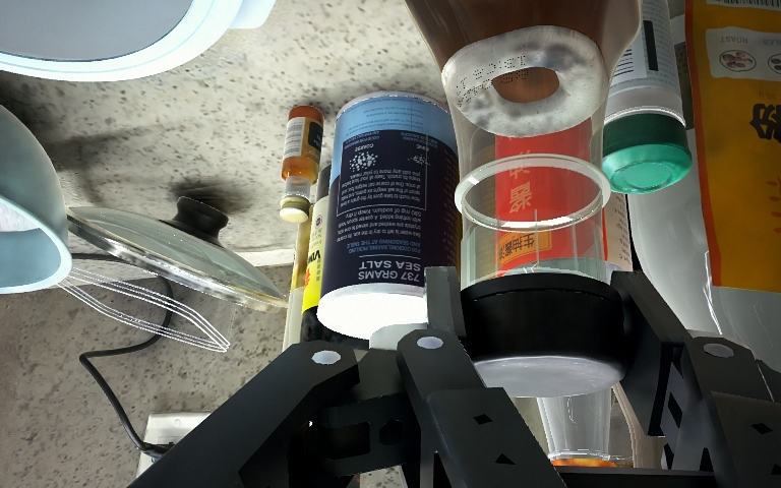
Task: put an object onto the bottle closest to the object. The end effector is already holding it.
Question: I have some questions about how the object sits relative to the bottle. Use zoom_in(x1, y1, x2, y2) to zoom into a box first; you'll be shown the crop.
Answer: zoom_in(410, 220, 650, 460)
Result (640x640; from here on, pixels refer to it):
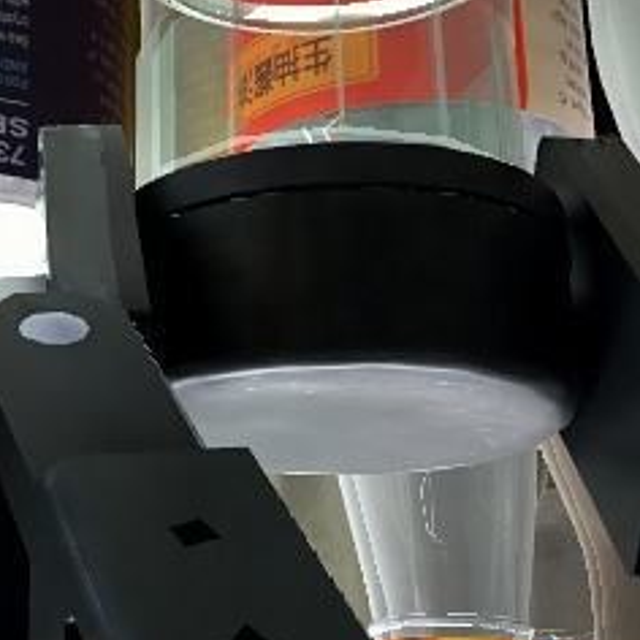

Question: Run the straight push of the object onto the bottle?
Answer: Yes. It's lined up and straight, so slide it straight on.
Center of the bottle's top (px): (329, 203)
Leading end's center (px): (331, 225)
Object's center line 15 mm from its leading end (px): (340, 389)
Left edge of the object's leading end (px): (108, 233)
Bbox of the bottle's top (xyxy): [136, 126, 528, 267]
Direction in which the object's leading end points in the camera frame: [0.04, -0.90, 0.44]
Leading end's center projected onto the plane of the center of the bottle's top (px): (330, 203)
